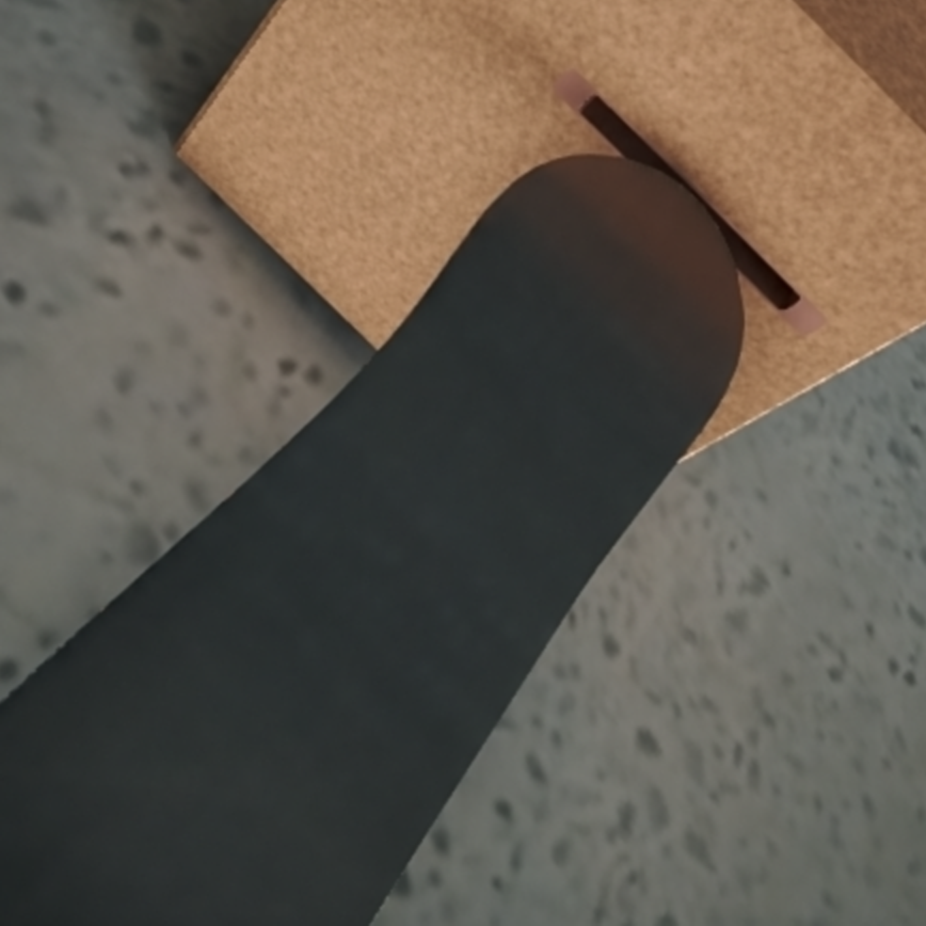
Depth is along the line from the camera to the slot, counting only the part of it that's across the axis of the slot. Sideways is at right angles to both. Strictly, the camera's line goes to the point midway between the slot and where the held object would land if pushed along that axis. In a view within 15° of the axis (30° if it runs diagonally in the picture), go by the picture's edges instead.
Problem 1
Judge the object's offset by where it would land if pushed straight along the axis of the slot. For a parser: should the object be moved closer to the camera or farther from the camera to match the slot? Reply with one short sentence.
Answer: It should be moved farther from the camera.

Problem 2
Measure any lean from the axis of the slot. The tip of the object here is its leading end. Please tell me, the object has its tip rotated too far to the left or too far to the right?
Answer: Too far to the right.

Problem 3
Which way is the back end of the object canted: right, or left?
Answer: It's canted left.

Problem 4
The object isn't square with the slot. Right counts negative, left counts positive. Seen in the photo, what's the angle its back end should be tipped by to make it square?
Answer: -2°

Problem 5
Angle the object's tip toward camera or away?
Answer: away
